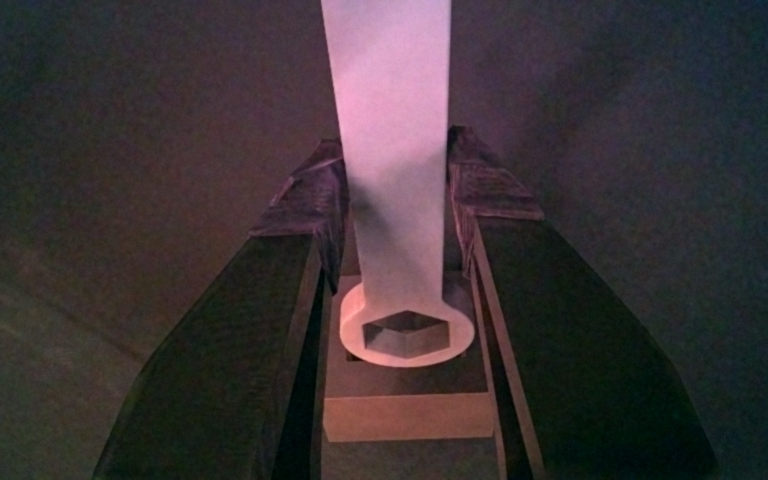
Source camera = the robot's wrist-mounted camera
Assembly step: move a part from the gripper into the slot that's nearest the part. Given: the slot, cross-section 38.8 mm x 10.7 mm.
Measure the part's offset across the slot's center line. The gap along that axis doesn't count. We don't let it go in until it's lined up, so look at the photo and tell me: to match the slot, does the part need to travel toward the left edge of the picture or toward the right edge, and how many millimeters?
Toward the left edge, 0.8 mm
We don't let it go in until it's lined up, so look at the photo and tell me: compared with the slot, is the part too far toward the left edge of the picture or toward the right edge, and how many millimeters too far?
Toward the right edge, 0.8 mm
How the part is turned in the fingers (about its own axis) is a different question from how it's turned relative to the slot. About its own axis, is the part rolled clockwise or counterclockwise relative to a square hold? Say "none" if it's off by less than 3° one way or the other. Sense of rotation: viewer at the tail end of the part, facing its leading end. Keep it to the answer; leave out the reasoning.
none
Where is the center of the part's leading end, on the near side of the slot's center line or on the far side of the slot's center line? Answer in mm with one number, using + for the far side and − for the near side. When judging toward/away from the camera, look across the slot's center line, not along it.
-9.7
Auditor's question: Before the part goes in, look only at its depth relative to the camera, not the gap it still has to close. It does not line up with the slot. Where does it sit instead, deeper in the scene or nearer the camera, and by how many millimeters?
Nearer the camera, 9.7 mm
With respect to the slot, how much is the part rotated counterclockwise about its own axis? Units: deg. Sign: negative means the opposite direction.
-1
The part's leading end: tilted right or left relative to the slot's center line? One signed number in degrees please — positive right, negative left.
0
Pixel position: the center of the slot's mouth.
(405, 344)
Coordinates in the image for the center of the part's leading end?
(408, 353)
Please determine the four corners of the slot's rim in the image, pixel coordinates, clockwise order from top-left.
(346, 332), (463, 328), (466, 357), (346, 361)
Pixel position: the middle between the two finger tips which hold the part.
(395, 140)
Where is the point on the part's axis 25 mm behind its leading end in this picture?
(406, 310)
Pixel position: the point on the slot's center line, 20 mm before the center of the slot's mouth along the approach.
(403, 313)
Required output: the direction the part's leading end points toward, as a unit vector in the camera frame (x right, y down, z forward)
[0.06, 0.61, 0.79]
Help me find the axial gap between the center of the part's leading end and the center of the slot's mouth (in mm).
12.1 mm
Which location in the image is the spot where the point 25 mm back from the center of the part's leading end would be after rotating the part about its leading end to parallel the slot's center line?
(406, 311)
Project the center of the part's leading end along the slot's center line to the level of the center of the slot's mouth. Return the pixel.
(409, 371)
